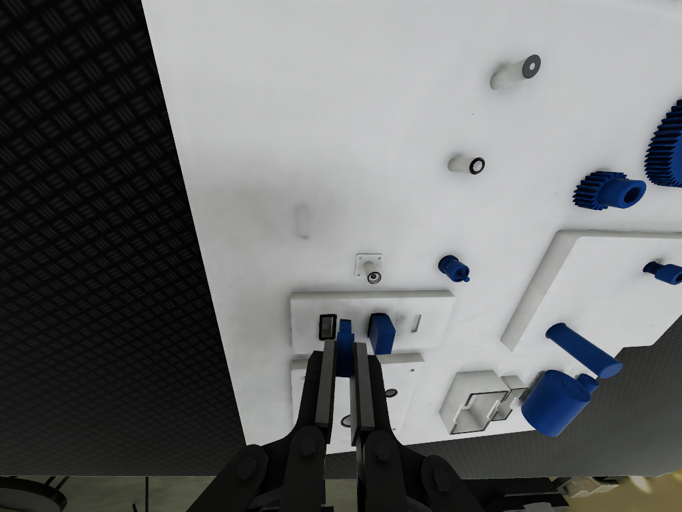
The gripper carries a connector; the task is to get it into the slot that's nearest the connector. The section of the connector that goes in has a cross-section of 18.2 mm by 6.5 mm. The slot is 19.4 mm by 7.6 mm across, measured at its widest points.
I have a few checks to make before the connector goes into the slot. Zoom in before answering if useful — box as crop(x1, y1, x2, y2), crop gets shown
crop(280, 250, 420, 390)
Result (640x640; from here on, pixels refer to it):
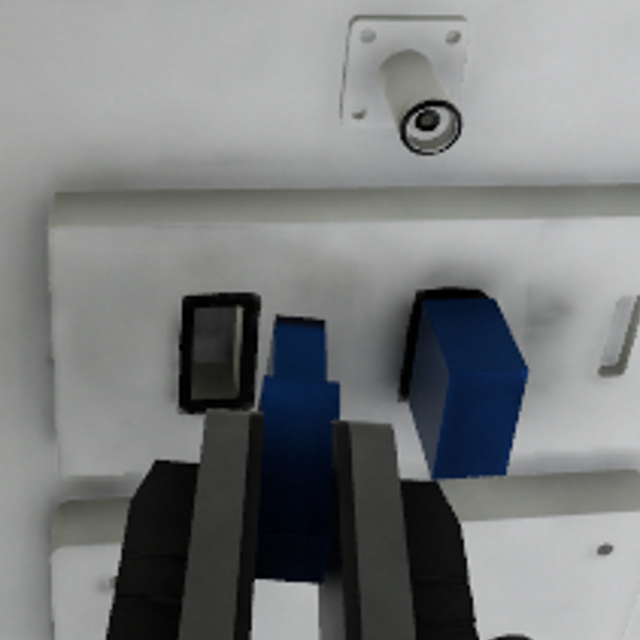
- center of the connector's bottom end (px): (292, 362)
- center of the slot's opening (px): (216, 356)
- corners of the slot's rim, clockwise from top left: (193, 307), (244, 306), (238, 402), (190, 404)
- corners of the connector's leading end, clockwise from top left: (275, 314), (325, 319), (307, 407), (260, 403)
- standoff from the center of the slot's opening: 16.8 mm
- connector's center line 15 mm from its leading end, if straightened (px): (308, 456)
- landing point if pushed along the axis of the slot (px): (277, 279)

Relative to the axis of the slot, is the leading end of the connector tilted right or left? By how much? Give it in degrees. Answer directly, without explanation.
9° right

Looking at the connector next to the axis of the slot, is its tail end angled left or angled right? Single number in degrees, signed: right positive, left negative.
-9

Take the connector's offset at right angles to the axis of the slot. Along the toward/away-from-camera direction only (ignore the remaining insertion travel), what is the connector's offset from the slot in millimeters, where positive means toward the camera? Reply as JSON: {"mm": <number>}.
{"mm": 13.3}

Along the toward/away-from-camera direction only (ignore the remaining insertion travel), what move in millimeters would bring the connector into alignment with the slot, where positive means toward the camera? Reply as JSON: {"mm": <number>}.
{"mm": -13.3}

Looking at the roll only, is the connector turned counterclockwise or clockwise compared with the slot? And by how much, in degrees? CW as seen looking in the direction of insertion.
2° clockwise

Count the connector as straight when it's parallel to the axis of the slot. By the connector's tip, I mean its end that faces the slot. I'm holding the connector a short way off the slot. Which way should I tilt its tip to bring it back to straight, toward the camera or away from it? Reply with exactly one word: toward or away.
away

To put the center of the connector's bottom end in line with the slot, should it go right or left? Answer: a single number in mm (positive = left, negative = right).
10.5

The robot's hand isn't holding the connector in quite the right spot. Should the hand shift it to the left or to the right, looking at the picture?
It should shift it to the left.
